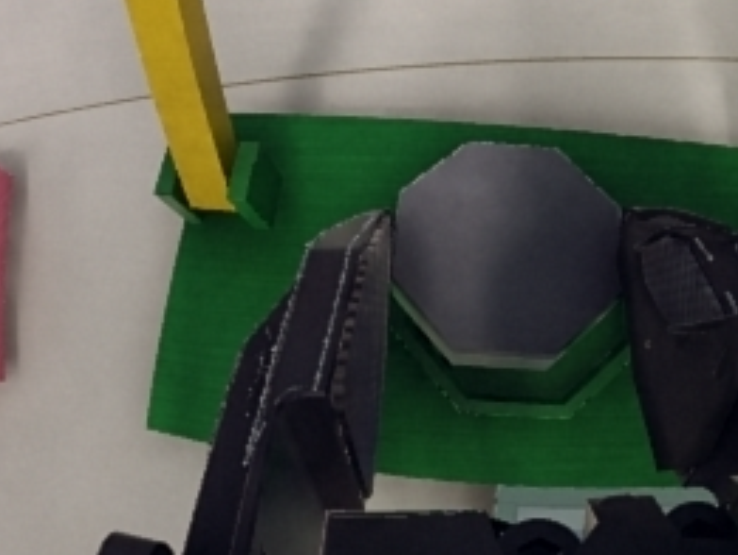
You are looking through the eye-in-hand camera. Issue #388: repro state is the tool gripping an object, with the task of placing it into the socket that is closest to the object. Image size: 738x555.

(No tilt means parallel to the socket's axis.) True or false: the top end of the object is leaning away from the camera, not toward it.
True

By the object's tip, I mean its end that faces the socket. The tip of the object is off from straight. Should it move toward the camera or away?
away

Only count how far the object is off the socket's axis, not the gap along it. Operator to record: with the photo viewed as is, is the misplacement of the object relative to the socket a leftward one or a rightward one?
Leftward

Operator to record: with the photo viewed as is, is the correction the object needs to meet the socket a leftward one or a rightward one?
Rightward

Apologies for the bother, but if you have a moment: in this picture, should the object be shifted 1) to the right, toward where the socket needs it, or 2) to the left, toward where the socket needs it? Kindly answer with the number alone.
1

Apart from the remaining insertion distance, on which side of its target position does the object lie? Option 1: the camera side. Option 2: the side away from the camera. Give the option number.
2

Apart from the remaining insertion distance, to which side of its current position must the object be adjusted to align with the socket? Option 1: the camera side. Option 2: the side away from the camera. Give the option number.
1
